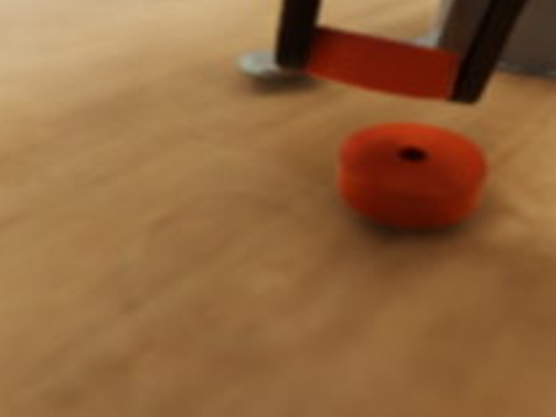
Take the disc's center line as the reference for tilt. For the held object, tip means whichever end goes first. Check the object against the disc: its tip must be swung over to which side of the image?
Right

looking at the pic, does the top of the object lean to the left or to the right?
right

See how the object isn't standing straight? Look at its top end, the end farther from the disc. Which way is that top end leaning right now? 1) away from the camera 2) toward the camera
1

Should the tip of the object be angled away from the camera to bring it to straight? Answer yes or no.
yes

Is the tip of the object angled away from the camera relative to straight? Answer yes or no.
no

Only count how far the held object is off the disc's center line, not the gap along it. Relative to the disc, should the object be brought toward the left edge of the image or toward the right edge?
It should be brought toward the right edge.

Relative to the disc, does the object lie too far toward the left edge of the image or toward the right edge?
It lies too far toward the left edge.
